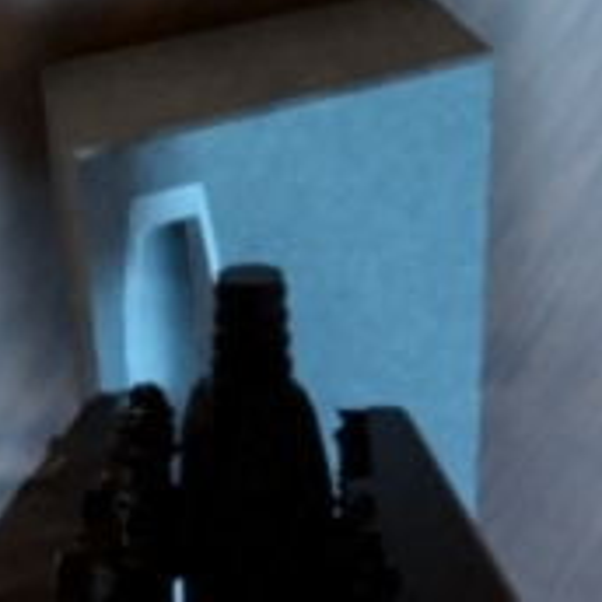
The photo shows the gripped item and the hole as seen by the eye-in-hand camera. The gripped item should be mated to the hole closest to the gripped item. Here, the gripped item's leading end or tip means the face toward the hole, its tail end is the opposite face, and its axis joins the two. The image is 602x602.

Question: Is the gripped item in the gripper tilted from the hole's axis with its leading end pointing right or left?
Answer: Left

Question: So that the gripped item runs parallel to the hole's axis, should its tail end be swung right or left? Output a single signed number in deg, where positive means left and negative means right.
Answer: 6

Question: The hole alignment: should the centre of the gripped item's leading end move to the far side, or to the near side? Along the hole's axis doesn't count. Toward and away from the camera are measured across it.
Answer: Far side

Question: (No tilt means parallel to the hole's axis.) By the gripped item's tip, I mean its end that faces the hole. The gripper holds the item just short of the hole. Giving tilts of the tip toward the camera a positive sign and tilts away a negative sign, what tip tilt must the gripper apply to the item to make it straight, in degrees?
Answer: +20°
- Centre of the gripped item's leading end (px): (222, 517)
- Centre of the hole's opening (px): (182, 409)
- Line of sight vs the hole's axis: 47 degrees
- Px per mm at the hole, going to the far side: 7.6
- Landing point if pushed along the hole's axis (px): (158, 357)
